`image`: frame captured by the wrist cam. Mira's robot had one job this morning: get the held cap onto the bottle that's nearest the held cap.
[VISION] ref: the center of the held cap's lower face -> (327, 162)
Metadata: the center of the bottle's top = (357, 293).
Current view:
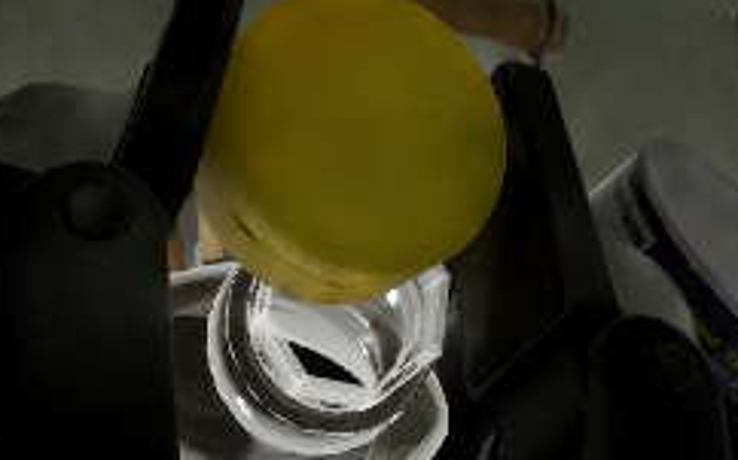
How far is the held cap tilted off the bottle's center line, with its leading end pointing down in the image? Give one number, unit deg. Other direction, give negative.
0

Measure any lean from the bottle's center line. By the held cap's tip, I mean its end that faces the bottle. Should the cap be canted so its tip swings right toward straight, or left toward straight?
Right

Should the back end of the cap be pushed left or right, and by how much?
Left, 8°

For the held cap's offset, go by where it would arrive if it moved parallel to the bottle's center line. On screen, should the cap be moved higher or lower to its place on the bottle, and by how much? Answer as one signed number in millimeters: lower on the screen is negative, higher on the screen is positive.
-10 mm
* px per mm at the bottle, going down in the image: 7.1
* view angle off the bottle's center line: 17 deg
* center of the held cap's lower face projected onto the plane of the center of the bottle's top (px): (295, 218)
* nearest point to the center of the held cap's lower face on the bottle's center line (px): (401, 249)
